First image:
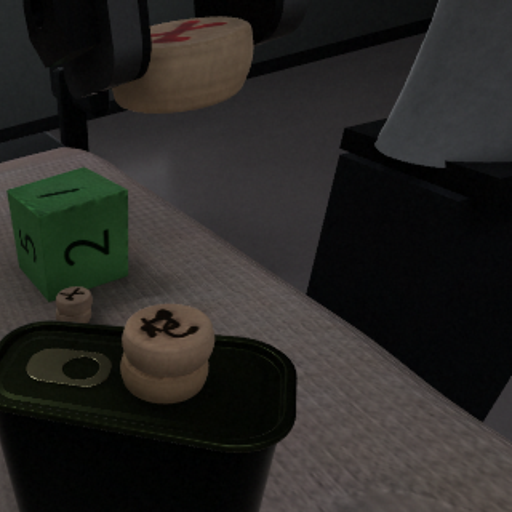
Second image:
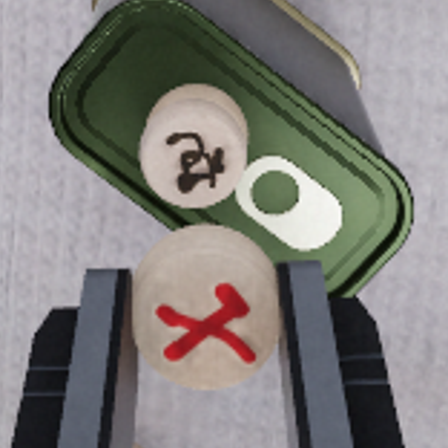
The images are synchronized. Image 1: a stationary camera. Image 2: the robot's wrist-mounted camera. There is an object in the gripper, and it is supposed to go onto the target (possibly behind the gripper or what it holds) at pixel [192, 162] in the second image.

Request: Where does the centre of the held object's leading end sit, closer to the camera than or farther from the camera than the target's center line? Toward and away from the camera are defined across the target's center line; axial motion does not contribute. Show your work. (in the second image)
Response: The second image: leading end at (206, 289), target at (192, 162)
The first image: leading end at (176, 94), target at (167, 324)
Let g be the gap along the axis, d the offset away from the second image's camera, and s the offset to the right in the second image
s ≈ 3.2 mm
In the second image it looks 20.0 mm out along the axis: 0.44 g + 0.9 d - 0.01 s = 20.0
In the first image it looks 44.2 mm out along the axis: 0.83 g + 0.5 d - 0.27 s = 44.2
Solving: g = 58.0 mm, d = -6.1 mm
Answer: Closer
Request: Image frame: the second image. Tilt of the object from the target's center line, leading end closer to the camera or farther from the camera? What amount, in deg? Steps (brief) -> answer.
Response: If it were straight, the object would be seen about 33° from end-on
It's seen about 29° from end-on
Its back end leans 33 - 29 = 4° closer to the camera, so its leading end points farther from the camera
Answer: 4° farther
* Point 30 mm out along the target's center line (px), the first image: (171, 220)
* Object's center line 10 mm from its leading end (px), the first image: (180, 32)
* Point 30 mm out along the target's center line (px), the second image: (189, 232)
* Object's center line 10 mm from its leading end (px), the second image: (205, 322)
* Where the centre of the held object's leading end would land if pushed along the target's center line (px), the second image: (207, 138)
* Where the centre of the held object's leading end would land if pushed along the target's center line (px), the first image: (167, 338)
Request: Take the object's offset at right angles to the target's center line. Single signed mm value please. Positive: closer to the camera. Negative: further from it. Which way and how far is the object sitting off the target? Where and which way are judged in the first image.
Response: 6.8
